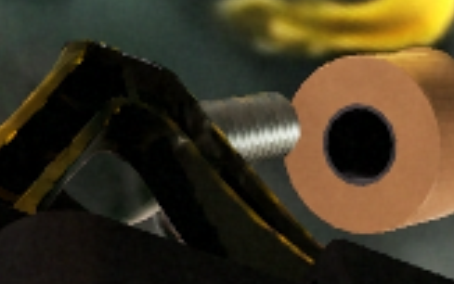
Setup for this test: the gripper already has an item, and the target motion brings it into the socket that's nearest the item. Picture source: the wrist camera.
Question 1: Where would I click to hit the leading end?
(274, 125)
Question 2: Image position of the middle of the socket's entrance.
(359, 144)
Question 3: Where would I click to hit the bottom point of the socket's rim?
(363, 181)
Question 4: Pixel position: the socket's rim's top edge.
(354, 108)
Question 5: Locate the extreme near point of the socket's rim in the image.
(392, 141)
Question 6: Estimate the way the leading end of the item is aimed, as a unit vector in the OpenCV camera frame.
[0.62, -0.09, 0.78]
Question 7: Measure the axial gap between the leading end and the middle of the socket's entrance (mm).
27.2 mm
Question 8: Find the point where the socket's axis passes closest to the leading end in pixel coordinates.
(268, 157)
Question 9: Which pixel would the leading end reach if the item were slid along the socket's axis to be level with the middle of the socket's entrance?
(365, 115)
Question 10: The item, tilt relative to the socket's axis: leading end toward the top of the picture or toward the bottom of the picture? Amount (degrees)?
Up, 2°
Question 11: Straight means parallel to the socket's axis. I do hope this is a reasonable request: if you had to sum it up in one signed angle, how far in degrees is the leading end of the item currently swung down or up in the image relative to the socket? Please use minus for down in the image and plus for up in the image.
+2°
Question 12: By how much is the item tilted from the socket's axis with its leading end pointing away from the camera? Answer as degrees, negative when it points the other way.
-5
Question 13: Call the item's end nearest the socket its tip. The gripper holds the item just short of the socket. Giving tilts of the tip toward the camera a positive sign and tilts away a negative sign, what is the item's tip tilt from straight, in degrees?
+5°
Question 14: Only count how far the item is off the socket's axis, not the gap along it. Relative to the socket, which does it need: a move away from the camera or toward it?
away
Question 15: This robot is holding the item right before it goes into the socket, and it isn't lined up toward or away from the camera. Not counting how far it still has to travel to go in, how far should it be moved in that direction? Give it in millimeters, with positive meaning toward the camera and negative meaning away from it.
-1.7 mm
